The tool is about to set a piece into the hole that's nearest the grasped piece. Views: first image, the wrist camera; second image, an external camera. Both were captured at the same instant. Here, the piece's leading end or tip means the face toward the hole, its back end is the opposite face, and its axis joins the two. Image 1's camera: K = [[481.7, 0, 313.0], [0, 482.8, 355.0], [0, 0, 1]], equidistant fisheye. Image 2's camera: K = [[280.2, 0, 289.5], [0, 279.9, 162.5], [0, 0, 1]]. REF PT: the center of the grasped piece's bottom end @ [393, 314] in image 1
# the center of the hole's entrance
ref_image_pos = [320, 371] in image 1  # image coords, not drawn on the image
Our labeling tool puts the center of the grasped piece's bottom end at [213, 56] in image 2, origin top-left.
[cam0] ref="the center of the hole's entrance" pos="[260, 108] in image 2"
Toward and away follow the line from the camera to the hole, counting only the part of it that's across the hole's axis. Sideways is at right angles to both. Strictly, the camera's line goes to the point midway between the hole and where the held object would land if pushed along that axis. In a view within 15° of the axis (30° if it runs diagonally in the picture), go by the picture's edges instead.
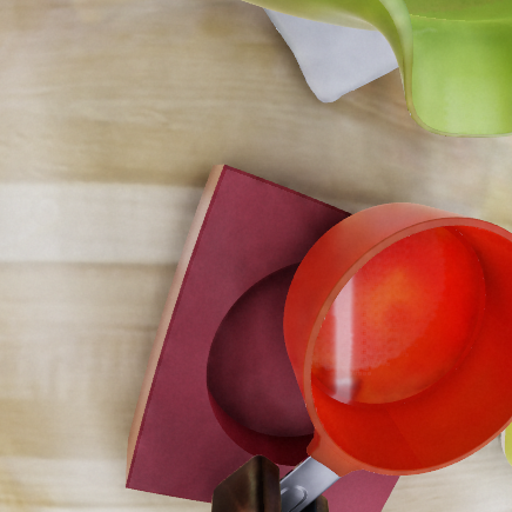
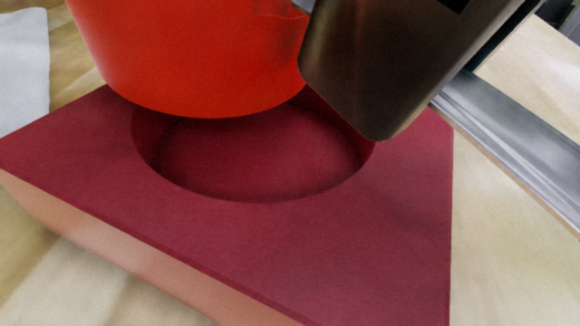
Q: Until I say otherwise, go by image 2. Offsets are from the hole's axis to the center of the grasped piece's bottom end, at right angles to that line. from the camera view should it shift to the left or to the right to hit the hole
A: to the right

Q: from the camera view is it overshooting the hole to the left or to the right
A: to the left

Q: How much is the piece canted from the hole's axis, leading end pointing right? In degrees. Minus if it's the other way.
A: -2

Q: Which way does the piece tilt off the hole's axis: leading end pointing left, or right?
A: Left

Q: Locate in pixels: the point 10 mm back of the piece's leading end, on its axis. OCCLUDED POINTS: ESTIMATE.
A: [210, 27]

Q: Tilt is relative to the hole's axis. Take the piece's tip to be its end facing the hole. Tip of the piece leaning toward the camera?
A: No

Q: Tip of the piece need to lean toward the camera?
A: Yes

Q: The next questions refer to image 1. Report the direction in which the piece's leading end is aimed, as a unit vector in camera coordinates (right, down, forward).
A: [-0.24, -0.42, 0.87]

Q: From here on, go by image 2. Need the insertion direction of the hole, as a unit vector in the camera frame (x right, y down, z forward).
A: [-0.08, 0.70, 0.71]

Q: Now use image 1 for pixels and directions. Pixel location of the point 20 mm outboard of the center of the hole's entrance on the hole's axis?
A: [342, 399]

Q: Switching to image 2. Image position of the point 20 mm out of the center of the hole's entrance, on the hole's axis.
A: [260, 44]

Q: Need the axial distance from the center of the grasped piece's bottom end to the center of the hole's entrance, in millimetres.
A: 5.0

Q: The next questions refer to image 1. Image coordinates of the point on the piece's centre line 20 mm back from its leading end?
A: [420, 339]

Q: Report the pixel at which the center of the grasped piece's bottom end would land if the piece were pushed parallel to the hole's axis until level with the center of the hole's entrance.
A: [386, 309]

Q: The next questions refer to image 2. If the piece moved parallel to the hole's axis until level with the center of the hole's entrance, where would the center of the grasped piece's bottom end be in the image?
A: [214, 69]

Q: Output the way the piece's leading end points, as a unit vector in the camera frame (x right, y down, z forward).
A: [-0.13, 0.66, 0.74]

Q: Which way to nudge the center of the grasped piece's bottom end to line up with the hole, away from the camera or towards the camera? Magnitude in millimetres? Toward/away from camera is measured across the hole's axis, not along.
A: 25.5 mm towards
